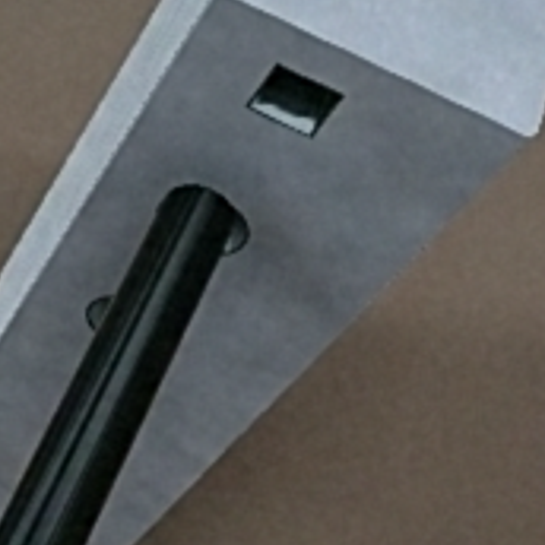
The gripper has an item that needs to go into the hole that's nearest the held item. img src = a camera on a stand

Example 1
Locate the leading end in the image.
(198, 214)

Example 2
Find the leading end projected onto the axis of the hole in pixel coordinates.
(194, 243)

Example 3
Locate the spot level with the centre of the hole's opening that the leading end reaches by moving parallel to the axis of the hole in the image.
(206, 195)

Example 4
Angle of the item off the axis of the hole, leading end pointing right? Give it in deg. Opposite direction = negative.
2

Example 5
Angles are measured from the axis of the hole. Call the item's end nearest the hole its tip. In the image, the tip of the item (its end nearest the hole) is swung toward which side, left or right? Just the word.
right

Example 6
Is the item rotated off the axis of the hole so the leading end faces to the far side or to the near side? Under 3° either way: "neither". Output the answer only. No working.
far side

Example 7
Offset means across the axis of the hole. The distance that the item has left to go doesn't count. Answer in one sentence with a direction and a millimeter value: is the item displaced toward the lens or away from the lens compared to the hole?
It is displaced 3.5 mm toward the lens.

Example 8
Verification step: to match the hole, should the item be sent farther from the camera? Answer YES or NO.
YES
